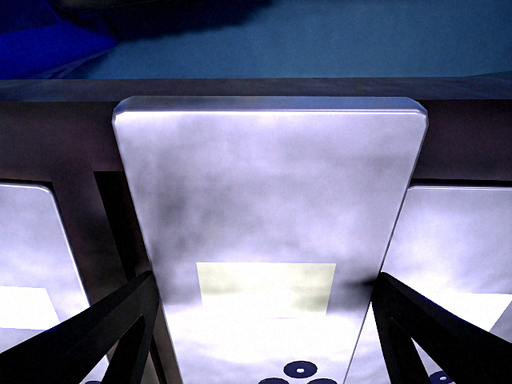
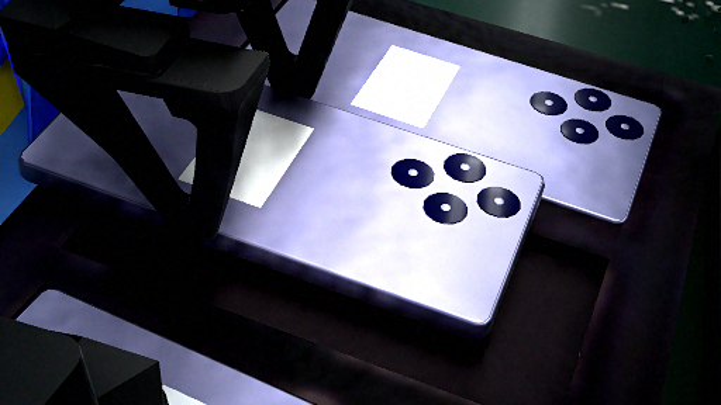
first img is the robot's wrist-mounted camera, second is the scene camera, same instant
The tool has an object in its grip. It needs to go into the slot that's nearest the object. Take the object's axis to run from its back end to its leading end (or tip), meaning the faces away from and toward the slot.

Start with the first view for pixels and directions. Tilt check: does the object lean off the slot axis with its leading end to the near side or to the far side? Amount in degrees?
near side, 1°
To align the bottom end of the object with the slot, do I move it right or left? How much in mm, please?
left, 15.3 mm
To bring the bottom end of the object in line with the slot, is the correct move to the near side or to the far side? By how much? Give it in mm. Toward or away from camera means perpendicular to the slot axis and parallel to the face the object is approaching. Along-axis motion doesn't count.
far side, 27.7 mm
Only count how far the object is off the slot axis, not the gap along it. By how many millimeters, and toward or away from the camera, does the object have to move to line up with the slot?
27.7 mm away from the camera.
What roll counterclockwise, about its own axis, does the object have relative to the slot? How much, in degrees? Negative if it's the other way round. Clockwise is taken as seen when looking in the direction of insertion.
+1
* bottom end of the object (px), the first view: (264, 297)
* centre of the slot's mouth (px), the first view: (226, 325)
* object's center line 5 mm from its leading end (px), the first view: (264, 308)
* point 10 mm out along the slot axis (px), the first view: (224, 347)
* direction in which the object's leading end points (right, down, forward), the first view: [0.01, -0.59, 0.81]
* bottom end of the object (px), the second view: (287, 185)
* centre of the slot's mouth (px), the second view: (342, 254)
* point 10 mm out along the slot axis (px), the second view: (345, 232)
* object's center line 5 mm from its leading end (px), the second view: (287, 174)
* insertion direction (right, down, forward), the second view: [-0.10, 0.73, 0.68]
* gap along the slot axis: 5.2 mm
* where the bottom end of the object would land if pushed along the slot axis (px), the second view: (286, 197)
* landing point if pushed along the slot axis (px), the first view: (264, 286)
